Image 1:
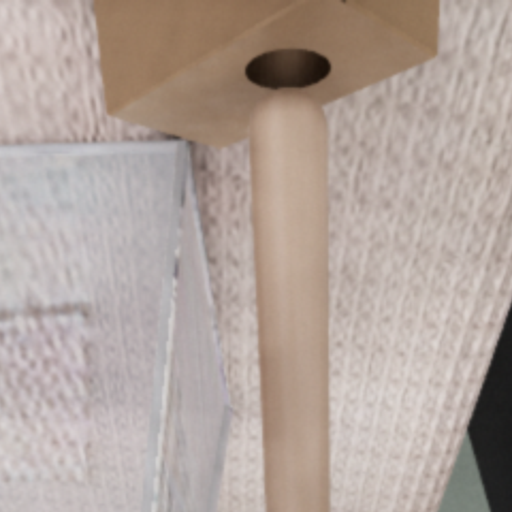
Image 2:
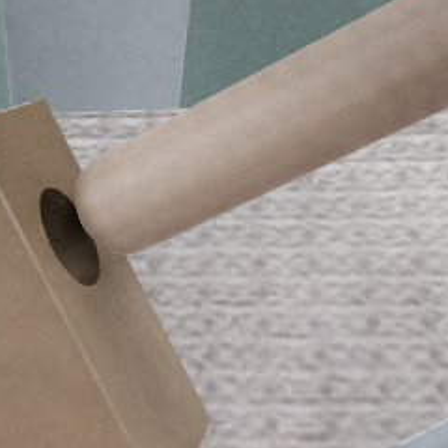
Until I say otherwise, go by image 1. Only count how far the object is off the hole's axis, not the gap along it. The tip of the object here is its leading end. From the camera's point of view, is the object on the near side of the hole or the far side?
The near side.
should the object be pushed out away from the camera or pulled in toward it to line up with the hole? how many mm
pushed out away from the camera, 2.1 mm
